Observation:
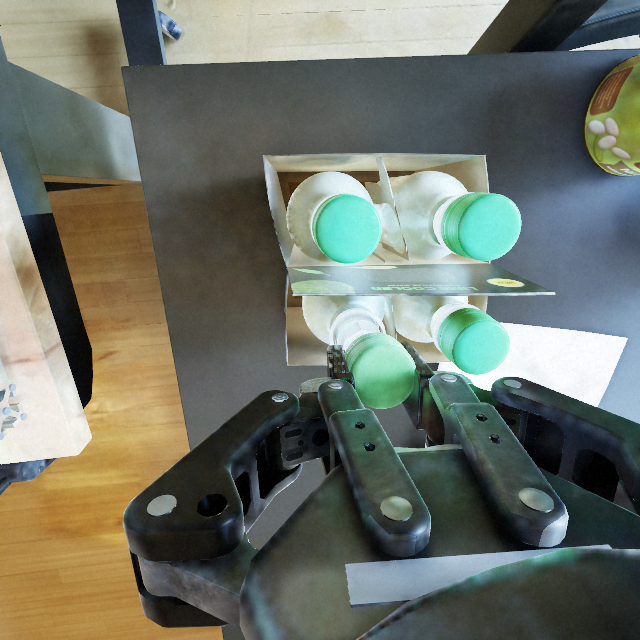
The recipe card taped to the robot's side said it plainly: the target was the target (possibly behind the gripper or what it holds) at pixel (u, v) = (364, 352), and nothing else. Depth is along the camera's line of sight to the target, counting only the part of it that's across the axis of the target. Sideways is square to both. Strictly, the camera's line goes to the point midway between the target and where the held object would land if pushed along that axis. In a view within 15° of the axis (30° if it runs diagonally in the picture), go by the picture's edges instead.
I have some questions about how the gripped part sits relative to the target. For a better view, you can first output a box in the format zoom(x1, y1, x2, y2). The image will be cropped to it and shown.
zoom(310, 290, 430, 410)
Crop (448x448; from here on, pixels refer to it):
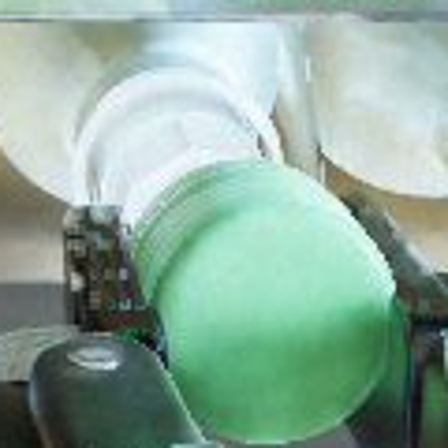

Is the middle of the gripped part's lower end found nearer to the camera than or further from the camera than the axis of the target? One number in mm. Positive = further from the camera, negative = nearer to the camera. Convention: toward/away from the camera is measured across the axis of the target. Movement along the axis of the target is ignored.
3.2

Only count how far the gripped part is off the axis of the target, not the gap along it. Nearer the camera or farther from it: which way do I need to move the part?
Nearer the camera.

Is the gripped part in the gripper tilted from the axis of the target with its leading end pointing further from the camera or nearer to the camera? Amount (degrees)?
further, 7 deg

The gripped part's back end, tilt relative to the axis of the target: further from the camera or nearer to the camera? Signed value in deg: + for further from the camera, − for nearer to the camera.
-7

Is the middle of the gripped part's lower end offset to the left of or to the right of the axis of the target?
right

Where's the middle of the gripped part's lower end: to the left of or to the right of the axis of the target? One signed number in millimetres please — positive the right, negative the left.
1.6
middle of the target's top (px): (204, 233)
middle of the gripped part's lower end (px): (239, 273)
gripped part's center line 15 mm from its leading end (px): (269, 319)
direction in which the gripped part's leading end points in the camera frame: [-0.06, -0.19, 0.98]
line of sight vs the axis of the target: 25 deg
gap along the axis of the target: 6.2 mm
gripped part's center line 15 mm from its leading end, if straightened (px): (270, 336)
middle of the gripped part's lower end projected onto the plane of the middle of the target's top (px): (228, 251)
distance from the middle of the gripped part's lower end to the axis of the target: 3.6 mm
